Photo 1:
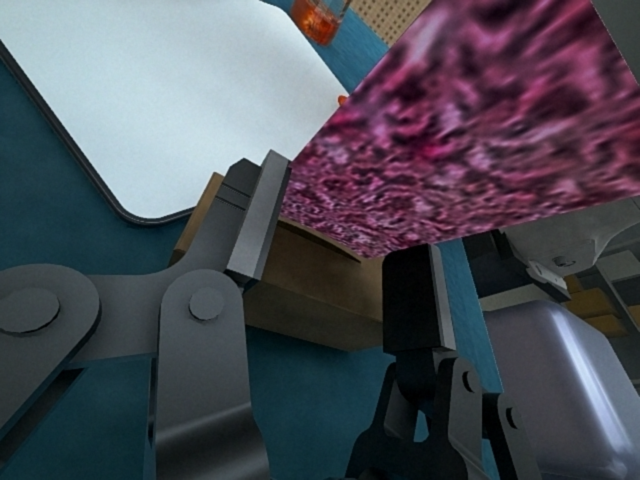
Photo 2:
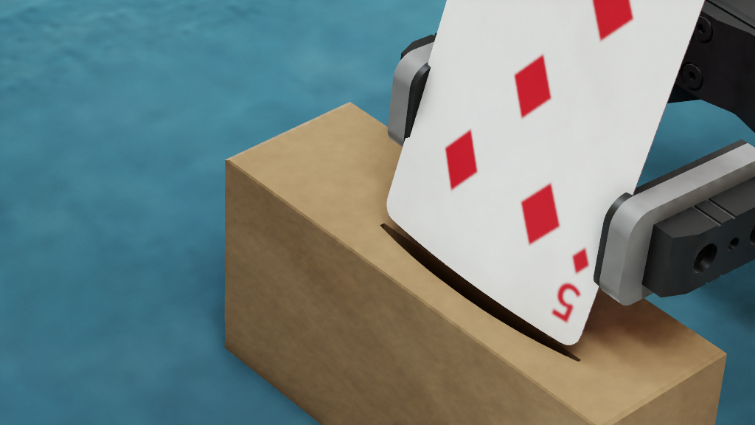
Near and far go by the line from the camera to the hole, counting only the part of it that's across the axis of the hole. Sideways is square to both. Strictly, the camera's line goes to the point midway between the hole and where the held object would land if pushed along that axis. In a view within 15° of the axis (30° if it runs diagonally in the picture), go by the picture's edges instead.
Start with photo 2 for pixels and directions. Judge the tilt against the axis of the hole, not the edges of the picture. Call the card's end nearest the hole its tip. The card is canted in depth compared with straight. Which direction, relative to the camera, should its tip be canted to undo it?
Away from the camera

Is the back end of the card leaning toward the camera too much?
No

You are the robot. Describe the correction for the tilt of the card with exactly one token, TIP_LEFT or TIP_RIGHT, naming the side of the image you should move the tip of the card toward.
TIP_RIGHT

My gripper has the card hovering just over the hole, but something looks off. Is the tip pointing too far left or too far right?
Too far left.

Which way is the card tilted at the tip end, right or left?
Left
